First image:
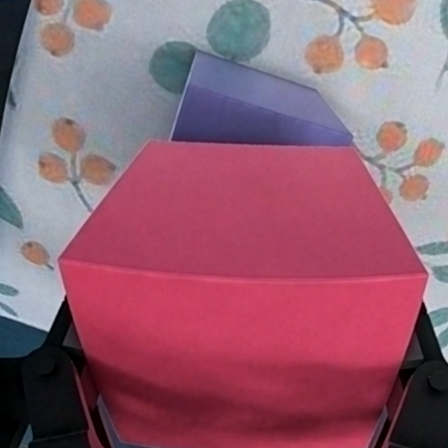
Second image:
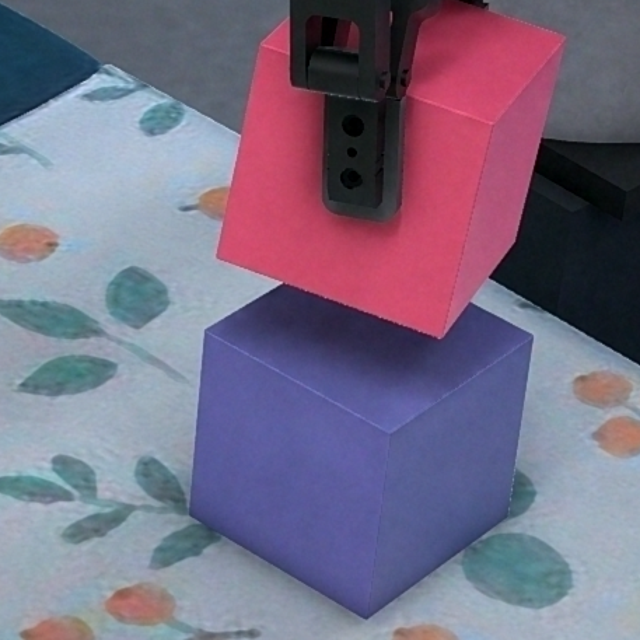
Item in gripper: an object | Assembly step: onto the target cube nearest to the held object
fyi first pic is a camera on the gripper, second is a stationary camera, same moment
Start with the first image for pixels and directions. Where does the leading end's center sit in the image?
(249, 234)

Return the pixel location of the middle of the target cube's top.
(245, 188)

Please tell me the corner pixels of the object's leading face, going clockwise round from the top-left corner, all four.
(148, 139), (355, 146), (333, 304), (162, 298)

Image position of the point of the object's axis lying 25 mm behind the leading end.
(246, 276)

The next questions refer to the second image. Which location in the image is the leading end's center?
(368, 250)

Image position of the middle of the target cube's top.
(370, 331)

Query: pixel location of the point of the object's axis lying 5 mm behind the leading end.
(371, 235)

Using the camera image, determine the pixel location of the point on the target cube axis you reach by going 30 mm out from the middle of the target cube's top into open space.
(381, 248)

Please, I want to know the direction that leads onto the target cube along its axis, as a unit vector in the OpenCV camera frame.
[-0.11, 0.83, 0.54]

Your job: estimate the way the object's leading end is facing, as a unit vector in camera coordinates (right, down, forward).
[-0.20, 0.86, 0.47]

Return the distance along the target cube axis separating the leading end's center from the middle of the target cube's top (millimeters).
28 mm

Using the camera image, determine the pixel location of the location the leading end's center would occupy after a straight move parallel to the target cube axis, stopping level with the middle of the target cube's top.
(359, 327)

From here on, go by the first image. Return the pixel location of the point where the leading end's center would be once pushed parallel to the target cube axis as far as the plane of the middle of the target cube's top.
(244, 195)

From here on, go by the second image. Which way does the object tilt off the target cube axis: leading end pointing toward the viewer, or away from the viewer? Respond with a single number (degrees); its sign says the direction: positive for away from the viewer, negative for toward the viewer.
-5

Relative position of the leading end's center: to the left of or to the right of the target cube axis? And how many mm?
left, 4 mm

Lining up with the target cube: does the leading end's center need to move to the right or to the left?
right

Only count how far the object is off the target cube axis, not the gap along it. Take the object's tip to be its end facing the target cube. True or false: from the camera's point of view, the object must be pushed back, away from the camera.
False

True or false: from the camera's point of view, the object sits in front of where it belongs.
False

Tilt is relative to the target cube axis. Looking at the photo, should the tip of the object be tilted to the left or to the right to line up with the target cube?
To the right.

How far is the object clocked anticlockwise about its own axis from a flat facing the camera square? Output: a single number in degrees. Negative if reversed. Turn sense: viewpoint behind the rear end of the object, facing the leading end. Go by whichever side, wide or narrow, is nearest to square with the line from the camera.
-14

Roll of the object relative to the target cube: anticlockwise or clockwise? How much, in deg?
anticlockwise, 18°

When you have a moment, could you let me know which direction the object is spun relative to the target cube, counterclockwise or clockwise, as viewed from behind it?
Counterclockwise
